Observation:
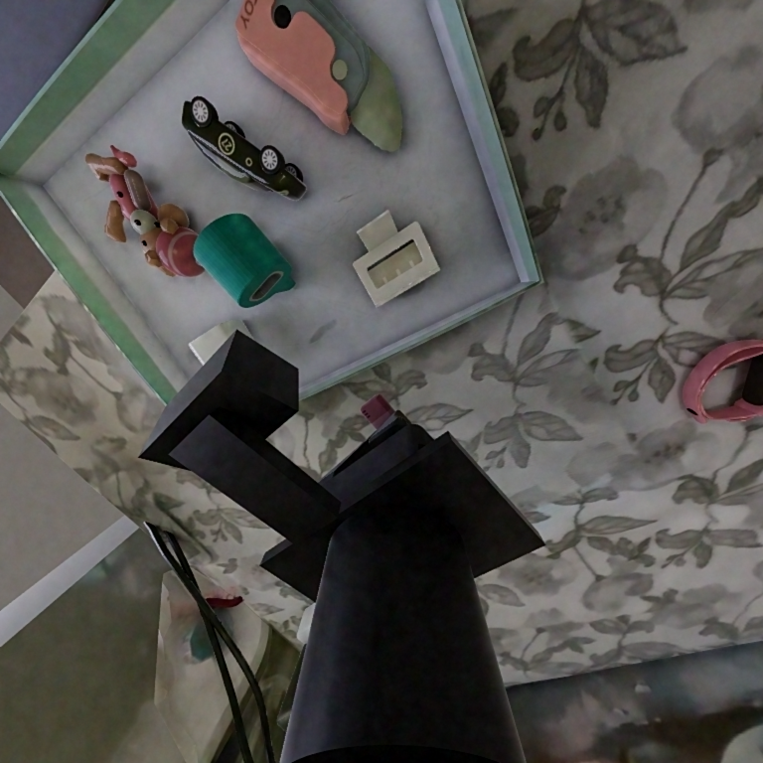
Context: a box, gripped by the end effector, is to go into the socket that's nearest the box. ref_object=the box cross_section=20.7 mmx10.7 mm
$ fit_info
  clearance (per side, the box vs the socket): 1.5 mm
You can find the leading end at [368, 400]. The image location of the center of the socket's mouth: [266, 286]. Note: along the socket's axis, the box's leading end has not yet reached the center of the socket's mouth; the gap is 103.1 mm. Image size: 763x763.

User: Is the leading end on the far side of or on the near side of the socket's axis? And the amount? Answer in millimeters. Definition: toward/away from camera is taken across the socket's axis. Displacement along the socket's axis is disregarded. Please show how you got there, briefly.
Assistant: Leading end at [368, 400], socket at [266, 286]
Gap along the axis ≈ 103.1 mm
Pushed straight in, it lands at [270, 291]
Its miss has a component of 6.3 px to the far side
Scale that way ≈ 0.56 px/mm
Offset = 6.3 / 0.56 = 11.2 mm
=> far side, 11.2 mm
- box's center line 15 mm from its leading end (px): [381, 415]
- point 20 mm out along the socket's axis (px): [288, 311]
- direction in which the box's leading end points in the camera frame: [-0.65, -0.75, -0.11]
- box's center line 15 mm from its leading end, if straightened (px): [381, 415]
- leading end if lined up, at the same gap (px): [371, 403]
